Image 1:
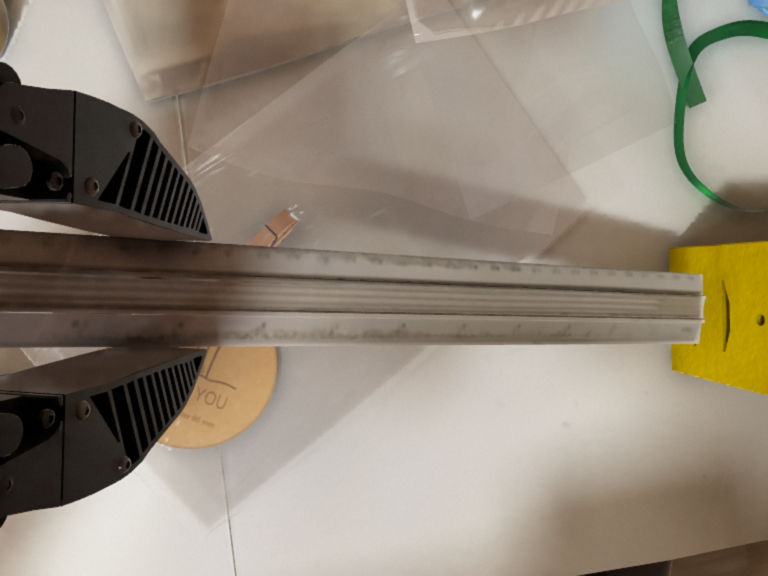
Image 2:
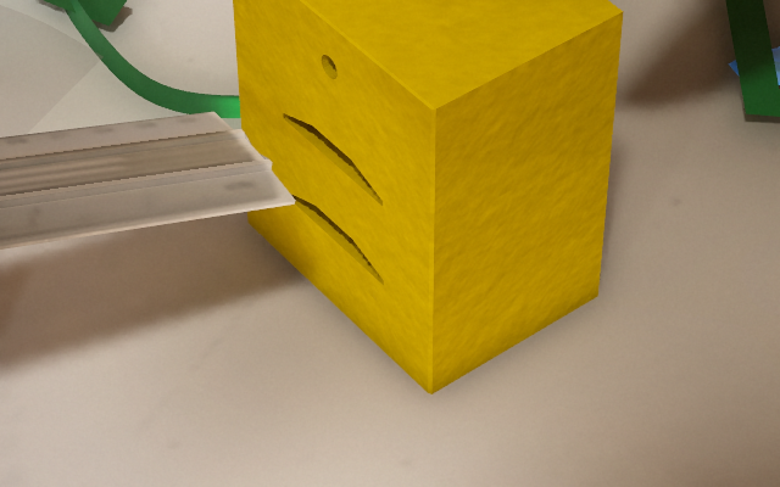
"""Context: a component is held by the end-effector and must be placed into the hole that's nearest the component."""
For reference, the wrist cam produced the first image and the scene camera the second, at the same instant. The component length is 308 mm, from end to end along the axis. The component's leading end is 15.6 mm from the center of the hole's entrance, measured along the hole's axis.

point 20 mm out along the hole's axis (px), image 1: (686, 318)
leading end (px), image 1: (702, 309)
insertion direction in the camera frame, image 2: [0.79, -0.43, 0.43]
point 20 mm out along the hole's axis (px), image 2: (251, 193)
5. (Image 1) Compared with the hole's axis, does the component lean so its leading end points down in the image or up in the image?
down
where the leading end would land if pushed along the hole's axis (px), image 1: (733, 307)
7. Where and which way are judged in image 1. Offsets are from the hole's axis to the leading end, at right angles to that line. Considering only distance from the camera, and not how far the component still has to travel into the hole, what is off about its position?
It is too close to the camera
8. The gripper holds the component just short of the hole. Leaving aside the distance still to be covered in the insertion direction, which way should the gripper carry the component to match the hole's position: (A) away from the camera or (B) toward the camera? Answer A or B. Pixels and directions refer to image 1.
A
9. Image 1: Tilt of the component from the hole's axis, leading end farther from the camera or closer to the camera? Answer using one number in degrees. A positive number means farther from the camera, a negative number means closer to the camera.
19
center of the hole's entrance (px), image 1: (726, 316)
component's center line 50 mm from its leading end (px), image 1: (621, 306)
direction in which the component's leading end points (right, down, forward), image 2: [0.79, -0.14, 0.59]
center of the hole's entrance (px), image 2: (331, 152)
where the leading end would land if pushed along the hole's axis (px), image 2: (318, 119)
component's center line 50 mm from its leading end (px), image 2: (30, 182)
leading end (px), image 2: (254, 152)
